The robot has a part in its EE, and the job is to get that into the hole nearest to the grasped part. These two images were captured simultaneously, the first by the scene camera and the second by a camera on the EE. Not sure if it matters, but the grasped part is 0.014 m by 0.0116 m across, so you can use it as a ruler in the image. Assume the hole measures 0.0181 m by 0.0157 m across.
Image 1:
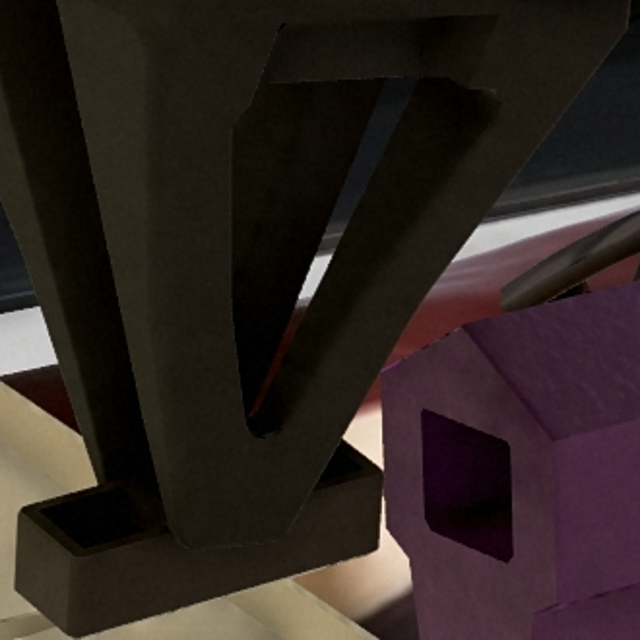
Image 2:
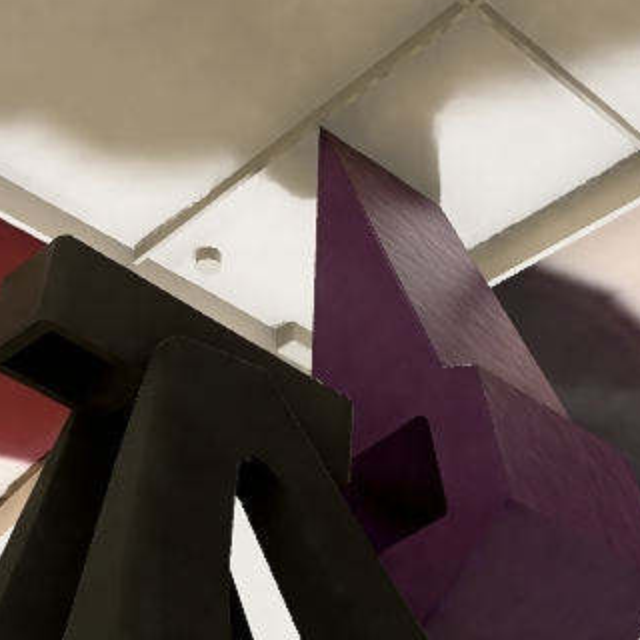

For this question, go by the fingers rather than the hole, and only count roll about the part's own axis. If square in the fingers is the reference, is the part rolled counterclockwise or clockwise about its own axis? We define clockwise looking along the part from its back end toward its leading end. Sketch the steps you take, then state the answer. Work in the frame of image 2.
Across its leading end, its midline runs from (312, 500) to (318, 415)
Square in the fingers, that would run from (317, 498) to (313, 418)
So it's rolled about 8° clockwise
Answer: clockwise

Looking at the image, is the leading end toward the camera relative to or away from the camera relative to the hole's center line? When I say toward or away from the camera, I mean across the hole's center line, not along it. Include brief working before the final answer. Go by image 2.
Image 2: leading end at (315, 457), hole at (384, 491)
Image 1: leading end at (353, 488), hole at (466, 486)
Let g be the gap along the axis, d the offset away from image 2's camera, and s the offset downward in image 2
s ≈ 0.1 mm
In image 2 it looks 9.1 mm out along the axis: 0.76 g + 0.66 d = 9.1
In image 1 it looks -3.3 mm across the axis (down is positive): 0.94 d - 0.34 s = -3.3
Solving: g = 15.0 mm, d = -3.5 mm
Answer: toward

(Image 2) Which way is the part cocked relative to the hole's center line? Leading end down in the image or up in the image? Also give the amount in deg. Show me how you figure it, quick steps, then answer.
Leading end at (315, 457)
30 mm back along its center line: (122, 350)
If it were straight, that would be at (119, 357)
The difference has a component of 7.7 px up in the image
At about 8.98 px/mm, that's 7.7 / 8.98 = 0.9 mm
Its back end leans asin(0.9 / 30) = 2° that way, so its leading end points down in the image
Answer: 2° down

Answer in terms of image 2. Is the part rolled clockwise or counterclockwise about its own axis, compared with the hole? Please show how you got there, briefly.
Across its leading end, its midline runs from (312, 500) to (318, 415)
Matched to the hole, that would run from (319, 496) to (311, 419)
So it's rolled about 12° clockwise
Answer: clockwise

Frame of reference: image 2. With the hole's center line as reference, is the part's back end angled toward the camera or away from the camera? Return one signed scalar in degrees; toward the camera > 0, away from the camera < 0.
0

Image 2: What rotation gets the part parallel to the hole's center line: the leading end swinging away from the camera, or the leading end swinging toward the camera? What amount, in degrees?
0°

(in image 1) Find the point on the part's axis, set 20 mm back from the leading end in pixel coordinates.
(214, 527)

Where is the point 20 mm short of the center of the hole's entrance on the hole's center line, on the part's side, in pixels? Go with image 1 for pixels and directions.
(332, 522)

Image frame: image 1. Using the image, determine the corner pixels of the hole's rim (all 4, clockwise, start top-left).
(420, 406), (510, 442), (513, 566), (424, 528)

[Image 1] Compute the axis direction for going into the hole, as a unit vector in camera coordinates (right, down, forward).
[0.83, -0.19, 0.52]

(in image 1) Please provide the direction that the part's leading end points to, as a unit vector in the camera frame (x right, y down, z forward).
[0.84, -0.21, 0.50]

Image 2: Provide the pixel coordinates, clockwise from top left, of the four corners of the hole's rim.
(329, 473), (425, 410), (448, 513), (343, 574)

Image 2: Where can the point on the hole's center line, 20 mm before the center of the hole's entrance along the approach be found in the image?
(271, 434)

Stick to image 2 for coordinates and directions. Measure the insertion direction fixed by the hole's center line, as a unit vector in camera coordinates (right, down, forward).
[0.79, 0.45, 0.41]

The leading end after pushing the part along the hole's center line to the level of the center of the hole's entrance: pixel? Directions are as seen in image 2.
(401, 500)

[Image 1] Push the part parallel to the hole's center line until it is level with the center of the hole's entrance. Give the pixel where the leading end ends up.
(454, 461)
